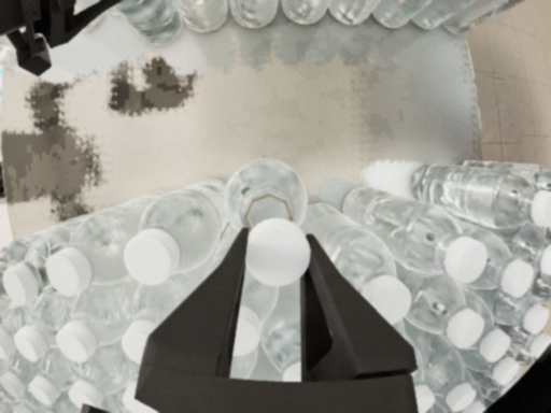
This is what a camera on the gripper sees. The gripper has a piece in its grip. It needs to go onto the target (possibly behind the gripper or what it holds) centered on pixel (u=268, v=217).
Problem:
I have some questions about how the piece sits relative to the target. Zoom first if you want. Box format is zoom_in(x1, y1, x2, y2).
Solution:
zoom_in(190, 170, 350, 330)
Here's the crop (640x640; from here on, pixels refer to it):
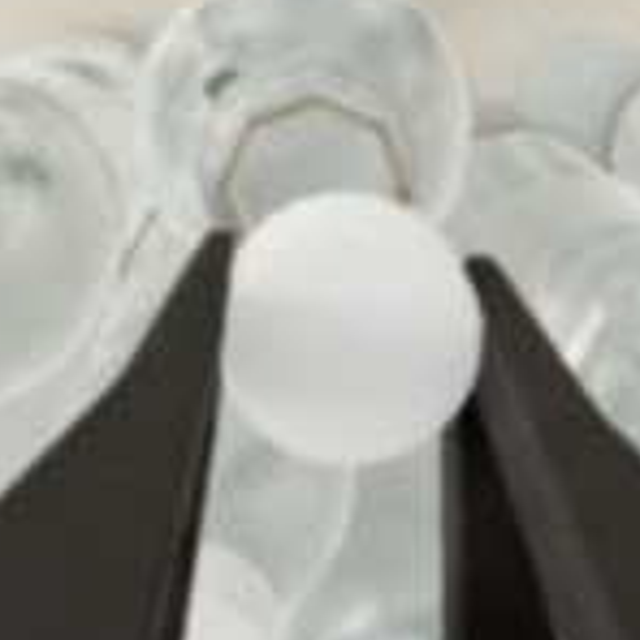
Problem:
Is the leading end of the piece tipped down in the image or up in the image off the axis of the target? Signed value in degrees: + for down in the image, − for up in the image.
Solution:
+2
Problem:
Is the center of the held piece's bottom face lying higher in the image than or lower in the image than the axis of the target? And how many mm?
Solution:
Lower, 13.5 mm
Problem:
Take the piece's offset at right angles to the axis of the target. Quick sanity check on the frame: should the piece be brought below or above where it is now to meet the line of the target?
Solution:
Above
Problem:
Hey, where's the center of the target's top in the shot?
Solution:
x=313, y=191
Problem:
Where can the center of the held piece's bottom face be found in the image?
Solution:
x=343, y=310
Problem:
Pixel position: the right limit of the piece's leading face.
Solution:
x=464, y=307
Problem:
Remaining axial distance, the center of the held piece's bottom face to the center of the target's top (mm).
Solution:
Can't tell exactly when looking along the axis: about 1 to 15 mm. A side view would help.
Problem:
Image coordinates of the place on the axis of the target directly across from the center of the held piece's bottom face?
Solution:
x=314, y=199
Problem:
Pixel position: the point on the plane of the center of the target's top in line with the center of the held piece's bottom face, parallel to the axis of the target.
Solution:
x=341, y=299
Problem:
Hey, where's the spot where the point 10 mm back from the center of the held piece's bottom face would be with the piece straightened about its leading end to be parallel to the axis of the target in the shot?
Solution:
x=349, y=339
